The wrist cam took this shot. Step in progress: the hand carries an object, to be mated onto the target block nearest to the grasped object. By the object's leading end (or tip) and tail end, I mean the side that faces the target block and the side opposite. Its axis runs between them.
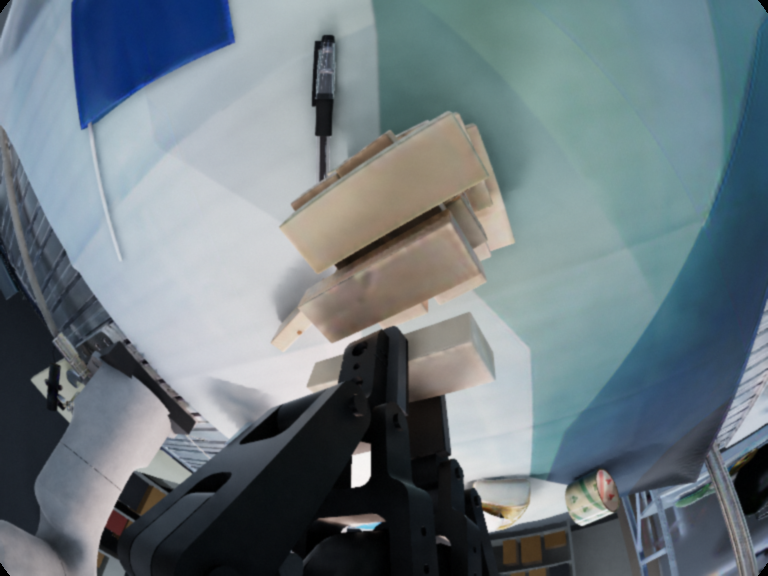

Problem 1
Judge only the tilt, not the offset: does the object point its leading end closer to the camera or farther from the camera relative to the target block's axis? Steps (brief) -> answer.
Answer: Leading end at [398, 359]
10 mm back along its center line: [394, 378]
If it were straight, that would be at [395, 377]
The difference has a component of 1.3 px farther from the camera
At about 1.62 px/mm, that's 1.3 / 1.62 = 0.8 mm
Its tail end leans asin(0.8 / 10) = 5° that way, so its leading end points closer to the camera
Answer: Closer

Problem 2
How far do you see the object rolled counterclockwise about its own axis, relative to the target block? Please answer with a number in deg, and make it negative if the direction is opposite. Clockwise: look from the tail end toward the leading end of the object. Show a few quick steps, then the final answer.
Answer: Across its leading end, its midline runs from [331, 377] to [482, 332]
Matched to the target block, that would run from [333, 379] to [481, 329]
So it's rolled about 2° clockwise
Answer: -2

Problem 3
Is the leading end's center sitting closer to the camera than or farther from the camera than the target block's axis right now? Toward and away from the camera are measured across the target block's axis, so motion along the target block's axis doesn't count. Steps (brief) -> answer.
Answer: Leading end at [398, 359], target block at [382, 292]
Gap along the axis ≈ 10.2 mm
Pushed straight on, it lands at [400, 342]
Its miss has a component of 46.4 px farther from the camera
Scale that way ≈ 1.85 px/mm
Offset = 46.4 / 1.85 = 25.1 mm
Answer: Farther
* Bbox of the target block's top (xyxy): [295, 219, 483, 345]
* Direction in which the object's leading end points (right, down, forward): [0.16, -0.61, 0.78]
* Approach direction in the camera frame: [0.12, -0.55, 0.83]
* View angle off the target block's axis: 35°
